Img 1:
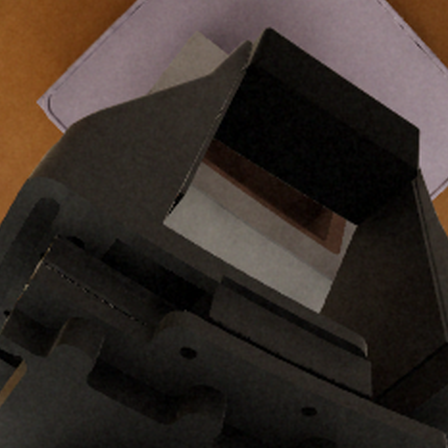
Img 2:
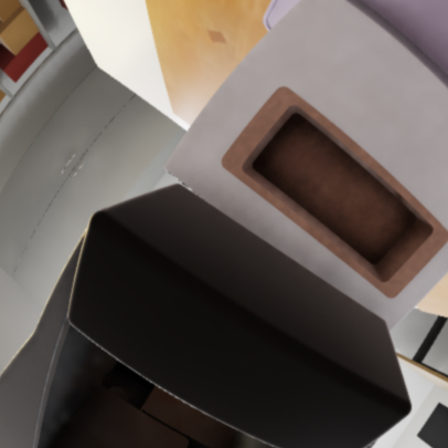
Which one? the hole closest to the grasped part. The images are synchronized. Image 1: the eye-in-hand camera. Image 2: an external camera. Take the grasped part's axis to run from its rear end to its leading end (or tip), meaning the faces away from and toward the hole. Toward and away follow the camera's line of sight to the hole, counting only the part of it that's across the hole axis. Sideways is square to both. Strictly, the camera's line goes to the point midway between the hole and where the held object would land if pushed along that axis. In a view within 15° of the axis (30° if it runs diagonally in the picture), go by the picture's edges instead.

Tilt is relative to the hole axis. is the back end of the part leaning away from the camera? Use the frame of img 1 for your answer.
no
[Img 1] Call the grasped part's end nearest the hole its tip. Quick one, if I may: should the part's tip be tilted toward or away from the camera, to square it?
Toward
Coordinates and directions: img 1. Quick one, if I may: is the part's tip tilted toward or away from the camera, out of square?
Away
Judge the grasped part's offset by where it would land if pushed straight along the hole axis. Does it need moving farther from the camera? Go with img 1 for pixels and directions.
Yes.
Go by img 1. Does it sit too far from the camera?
No.
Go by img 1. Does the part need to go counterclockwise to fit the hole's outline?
No
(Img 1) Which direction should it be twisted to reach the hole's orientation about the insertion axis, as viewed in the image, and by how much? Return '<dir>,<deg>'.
clockwise,4.2
